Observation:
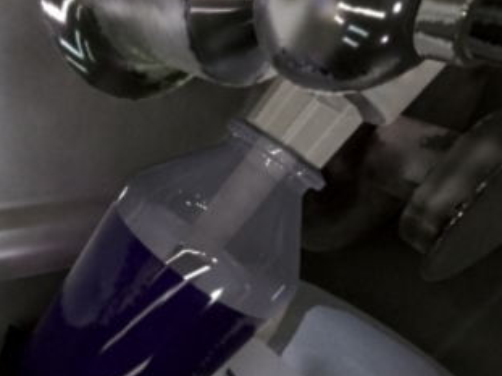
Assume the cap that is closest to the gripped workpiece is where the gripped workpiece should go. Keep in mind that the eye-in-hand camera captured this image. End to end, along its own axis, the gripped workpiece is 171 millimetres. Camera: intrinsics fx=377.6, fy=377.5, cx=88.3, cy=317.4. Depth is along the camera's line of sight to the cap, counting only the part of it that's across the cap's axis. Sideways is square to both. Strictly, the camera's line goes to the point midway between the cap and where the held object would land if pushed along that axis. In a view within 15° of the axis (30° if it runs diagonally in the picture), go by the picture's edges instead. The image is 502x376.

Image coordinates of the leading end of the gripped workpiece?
(322, 94)
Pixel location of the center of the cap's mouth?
(332, 89)
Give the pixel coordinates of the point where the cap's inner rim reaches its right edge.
(377, 120)
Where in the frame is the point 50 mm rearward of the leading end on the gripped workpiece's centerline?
(167, 285)
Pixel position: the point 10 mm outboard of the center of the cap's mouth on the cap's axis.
(291, 138)
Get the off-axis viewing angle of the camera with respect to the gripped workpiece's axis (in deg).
80°
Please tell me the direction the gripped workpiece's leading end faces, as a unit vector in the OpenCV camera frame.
[0.50, -0.70, -0.51]
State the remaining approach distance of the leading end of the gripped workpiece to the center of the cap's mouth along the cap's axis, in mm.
1 mm
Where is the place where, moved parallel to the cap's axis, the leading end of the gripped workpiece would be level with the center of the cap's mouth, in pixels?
(327, 88)
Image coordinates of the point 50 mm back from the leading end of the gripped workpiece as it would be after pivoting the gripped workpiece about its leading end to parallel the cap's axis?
(165, 283)
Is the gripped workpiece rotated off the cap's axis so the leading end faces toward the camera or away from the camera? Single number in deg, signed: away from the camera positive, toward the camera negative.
+1
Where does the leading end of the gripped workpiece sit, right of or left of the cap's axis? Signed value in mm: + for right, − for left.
-1
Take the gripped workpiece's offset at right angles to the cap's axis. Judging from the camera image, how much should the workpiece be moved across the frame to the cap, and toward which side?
1 mm toward the right
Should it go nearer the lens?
Yes
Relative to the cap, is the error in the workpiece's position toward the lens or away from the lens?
Away from the lens
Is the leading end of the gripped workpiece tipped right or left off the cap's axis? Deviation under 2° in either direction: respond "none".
none
